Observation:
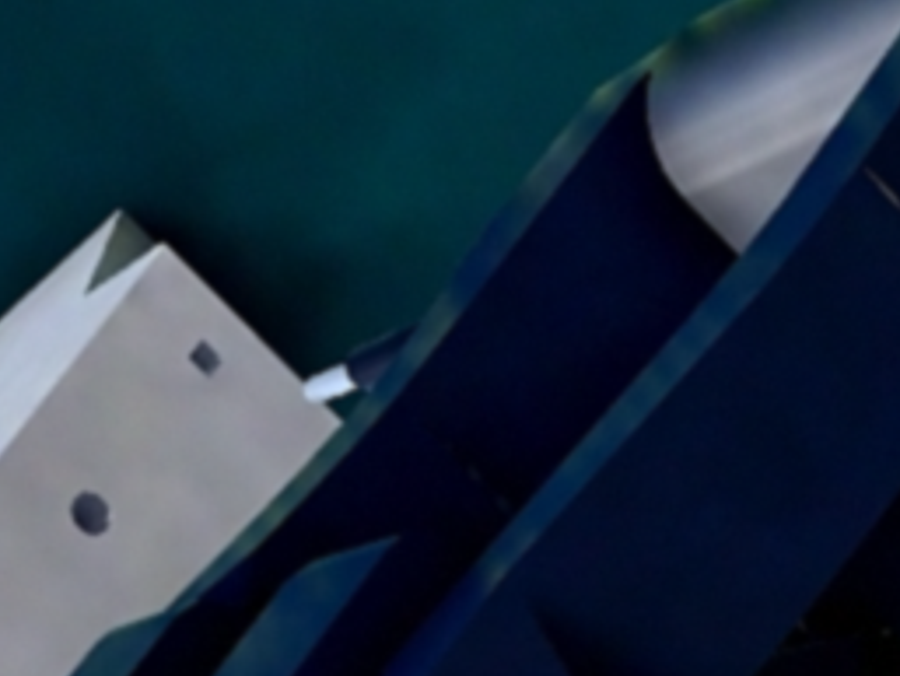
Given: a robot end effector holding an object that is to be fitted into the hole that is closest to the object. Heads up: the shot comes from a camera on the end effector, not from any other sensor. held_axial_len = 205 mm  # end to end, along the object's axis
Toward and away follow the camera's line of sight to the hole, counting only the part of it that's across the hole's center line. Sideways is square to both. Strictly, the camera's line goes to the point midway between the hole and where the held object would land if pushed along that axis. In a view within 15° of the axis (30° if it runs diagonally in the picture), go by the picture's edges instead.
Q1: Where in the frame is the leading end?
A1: (314, 390)
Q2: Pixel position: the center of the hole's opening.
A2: (90, 513)
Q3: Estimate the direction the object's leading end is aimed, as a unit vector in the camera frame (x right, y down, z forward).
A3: [-0.43, 0.23, 0.87]
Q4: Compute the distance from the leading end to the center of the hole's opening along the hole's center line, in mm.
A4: 35.0 mm
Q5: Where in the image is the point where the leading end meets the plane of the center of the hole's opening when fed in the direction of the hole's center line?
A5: (124, 500)
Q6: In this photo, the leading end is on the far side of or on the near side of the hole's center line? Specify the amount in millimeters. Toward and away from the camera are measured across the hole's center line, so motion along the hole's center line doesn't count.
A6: Far side, 4.7 mm
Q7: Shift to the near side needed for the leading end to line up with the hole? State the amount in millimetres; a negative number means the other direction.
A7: 4.7
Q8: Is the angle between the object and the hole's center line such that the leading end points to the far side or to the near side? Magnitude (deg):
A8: Far side, 10°
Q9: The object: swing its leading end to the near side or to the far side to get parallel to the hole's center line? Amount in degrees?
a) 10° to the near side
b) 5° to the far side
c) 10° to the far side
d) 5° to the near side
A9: a
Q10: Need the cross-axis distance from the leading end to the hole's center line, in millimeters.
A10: 4.7 mm
